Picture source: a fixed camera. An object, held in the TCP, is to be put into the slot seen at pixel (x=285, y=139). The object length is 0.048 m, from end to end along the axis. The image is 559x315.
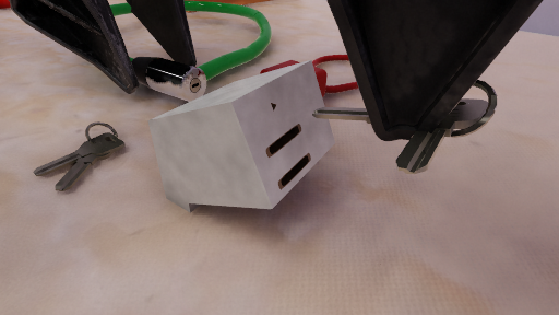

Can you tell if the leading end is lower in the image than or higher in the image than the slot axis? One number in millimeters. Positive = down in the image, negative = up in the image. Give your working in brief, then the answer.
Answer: Leading end at (314, 112), slot at (285, 139)
Gap along the axis ≈ 10.1 mm
Pushed straight in, it lands at (289, 116)
Its miss has a component of 21.9 px up in the image
Scale that way ≈ 3.01 px/mm
Offset = 21.9 / 3.01 = 7.3 mm
So: -7.3

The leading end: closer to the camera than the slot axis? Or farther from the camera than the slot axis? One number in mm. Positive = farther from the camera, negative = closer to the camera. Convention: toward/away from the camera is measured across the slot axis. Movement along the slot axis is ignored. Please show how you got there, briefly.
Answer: Leading end at (314, 112), slot at (285, 139)
Gap along the axis ≈ 10.1 mm
Pushed straight in, it lands at (289, 116)
Its miss has a component of 6.7 px farther from the camera
Scale that way ≈ 1.78 px/mm
Offset = 6.7 / 1.78 = 3.8 mm
So: 3.8

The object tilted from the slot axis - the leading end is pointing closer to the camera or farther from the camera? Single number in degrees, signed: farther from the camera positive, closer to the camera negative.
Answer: -4

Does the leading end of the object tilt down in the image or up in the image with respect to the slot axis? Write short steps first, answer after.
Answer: Leading end at (314, 112)
30 mm back along its center line: (414, 116)
If it were straight, that would be at (412, 97)
The difference has a component of 19.8 px down in the image
At about 3.83 px/mm, that's 19.8 / 3.83 = 5.2 mm
Its tail end leans asin(5.2 / 30) = 10° that way, so its leading end points up in the image
So: Up
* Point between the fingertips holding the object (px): (447, 115)
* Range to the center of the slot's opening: 10.4 cm
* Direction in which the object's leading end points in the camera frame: [-0.83, -0.11, 0.54]
